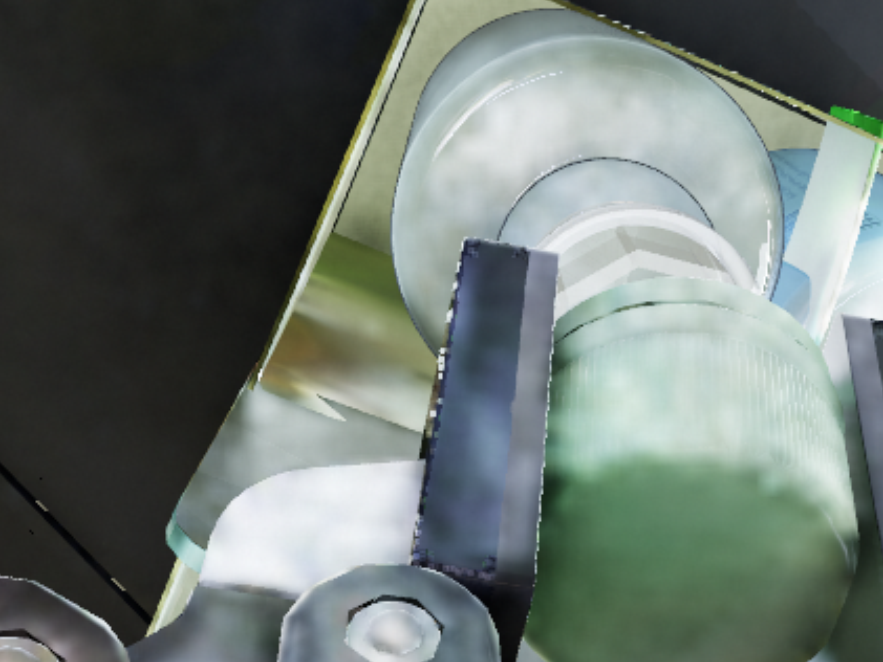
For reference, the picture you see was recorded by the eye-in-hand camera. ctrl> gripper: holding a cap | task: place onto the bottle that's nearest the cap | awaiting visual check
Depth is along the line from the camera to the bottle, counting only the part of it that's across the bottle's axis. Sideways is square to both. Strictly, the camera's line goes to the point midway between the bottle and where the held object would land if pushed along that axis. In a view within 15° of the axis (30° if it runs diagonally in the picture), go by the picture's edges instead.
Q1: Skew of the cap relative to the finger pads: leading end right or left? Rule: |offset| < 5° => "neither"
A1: neither
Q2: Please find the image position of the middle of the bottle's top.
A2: (651, 369)
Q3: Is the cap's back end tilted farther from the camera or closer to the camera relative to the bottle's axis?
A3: Farther
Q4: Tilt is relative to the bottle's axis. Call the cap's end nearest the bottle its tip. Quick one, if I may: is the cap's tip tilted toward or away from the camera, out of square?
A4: Toward
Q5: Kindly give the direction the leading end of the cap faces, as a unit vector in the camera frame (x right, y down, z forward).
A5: [-0.05, -0.55, 0.84]
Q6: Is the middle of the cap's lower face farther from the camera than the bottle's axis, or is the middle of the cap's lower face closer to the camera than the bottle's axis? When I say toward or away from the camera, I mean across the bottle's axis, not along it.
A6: Farther
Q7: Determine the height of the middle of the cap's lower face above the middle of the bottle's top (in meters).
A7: 0.0099 m
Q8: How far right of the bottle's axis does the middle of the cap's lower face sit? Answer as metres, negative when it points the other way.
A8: 0.0005
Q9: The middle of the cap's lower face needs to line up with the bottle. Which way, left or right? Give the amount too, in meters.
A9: Left, 0.0005 m
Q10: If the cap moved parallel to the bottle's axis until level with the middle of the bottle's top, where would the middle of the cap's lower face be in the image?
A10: (660, 375)
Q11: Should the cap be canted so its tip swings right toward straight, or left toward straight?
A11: Left
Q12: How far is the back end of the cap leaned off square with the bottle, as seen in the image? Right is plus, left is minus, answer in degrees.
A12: -14°
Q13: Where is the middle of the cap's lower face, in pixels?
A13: (675, 406)
